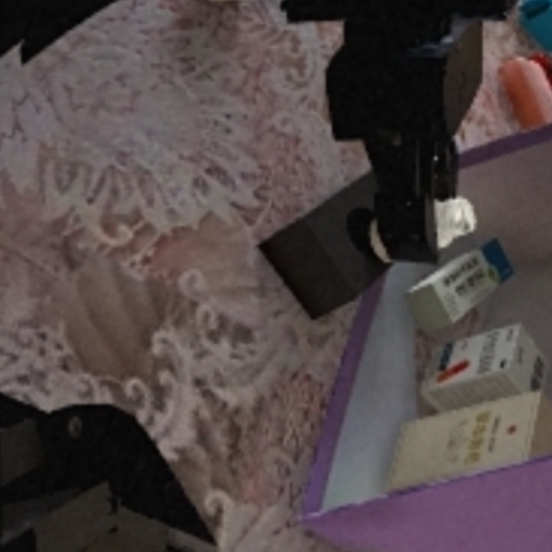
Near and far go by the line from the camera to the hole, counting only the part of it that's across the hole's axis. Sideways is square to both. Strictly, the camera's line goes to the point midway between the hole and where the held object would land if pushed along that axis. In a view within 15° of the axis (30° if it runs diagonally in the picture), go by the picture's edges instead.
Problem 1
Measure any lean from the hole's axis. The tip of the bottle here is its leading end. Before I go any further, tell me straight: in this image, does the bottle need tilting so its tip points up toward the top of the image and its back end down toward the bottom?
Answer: No
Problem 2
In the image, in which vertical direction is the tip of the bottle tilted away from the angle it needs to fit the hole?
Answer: Up
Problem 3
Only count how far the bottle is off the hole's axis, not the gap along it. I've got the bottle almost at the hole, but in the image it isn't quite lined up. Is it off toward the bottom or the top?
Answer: bottom
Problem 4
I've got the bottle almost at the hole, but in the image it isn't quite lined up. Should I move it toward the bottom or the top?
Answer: top
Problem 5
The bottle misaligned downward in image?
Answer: Yes
